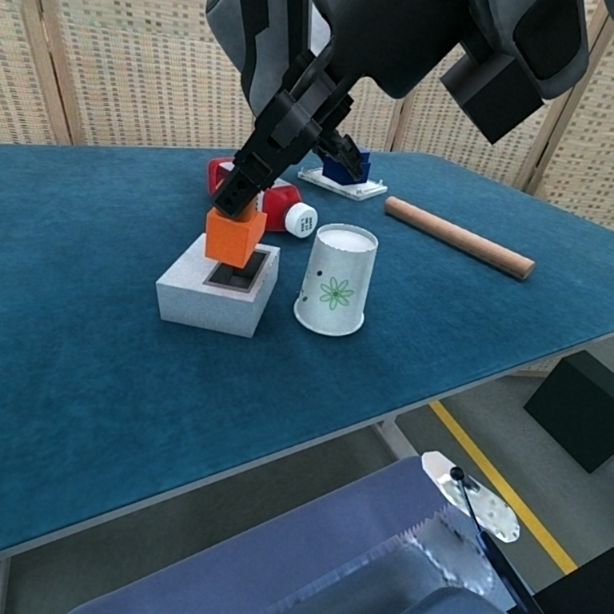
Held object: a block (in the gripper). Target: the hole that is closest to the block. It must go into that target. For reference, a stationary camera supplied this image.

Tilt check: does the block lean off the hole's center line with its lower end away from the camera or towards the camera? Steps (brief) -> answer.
Lower end at (236, 243)
20 mm back along its center line: (239, 223)
If it were straight, that would be at (236, 221)
The difference has a component of 1.0 px towards the camera
At about 0.51 px/mm, that's 1.0 / 0.51 = 2.0 mm
Its rear end leans asin(2.0 / 20) = 6° that way, so its lower end points away from the camera
=> away

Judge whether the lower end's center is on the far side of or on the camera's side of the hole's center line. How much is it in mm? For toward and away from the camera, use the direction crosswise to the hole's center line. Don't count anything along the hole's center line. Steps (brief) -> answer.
Lower end at (236, 243), hole at (239, 266)
Gap along the axis ≈ 27.9 mm
Pushed straight in, it lands at (236, 270)
Its miss has a component of 4.6 px towards the camera
Scale that way ≈ 0.57 px/mm
Offset = 4.6 / 0.57 = 8.1 mm
=> camera's side, 8.1 mm

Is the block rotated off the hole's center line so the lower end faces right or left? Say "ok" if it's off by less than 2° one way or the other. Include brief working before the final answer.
Lower end at (236, 243)
20 mm back along its center line: (239, 223)
If it were straight, that would be at (236, 221)
The difference has a component of 2.5 px right
At about 1.23 px/mm, that's 2.5 / 1.23 = 2.0 mm
Its rear end leans asin(2.0 / 20) = 6° that way, so its lower end points left
=> left

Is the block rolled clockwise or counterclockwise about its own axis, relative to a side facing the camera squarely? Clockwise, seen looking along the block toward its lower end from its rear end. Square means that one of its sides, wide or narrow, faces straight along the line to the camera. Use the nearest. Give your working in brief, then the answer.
Across its lower end, its midline runs from (218, 237) to (254, 248)
Square to the camera, that would run from (217, 240) to (255, 246)
So it's rolled about 15° clockwise
=> clockwise
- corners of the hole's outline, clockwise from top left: (233, 246), (267, 253), (247, 289), (207, 281)
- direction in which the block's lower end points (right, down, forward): [-0.24, 0.72, 0.65]
